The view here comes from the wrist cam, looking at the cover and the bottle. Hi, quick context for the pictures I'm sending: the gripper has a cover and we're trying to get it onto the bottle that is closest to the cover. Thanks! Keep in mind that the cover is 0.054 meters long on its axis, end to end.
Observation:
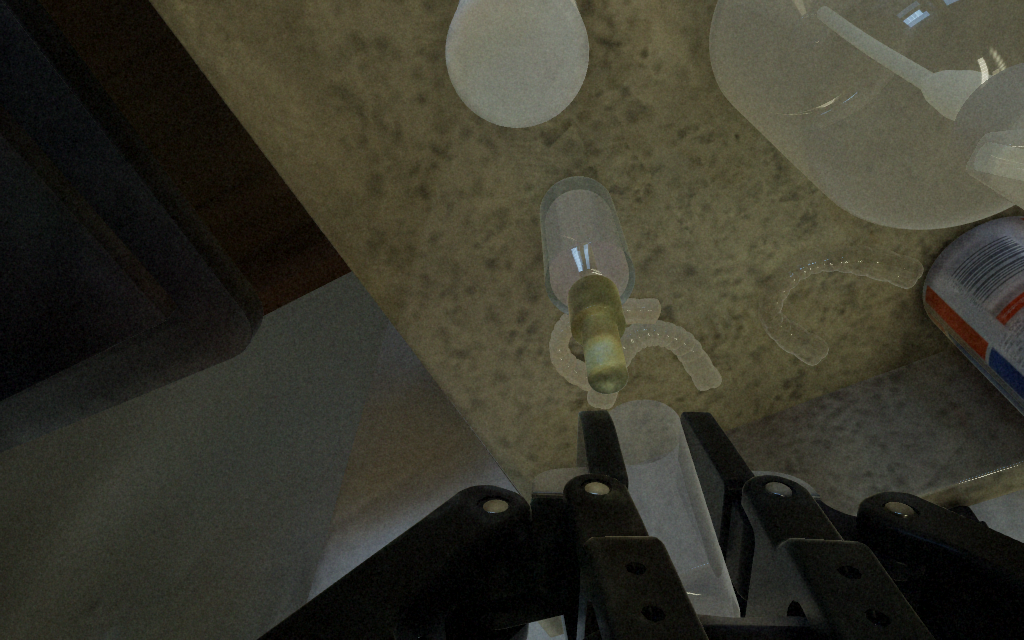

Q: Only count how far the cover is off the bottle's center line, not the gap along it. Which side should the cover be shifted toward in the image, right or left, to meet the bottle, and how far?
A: Left, 5.3 mm

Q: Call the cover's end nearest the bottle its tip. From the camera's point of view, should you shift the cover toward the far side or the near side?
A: The far side

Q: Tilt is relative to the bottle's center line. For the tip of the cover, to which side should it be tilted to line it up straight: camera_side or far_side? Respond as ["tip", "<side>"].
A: ["tip", "camera_side"]

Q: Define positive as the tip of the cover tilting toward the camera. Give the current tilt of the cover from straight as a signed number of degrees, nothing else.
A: -2
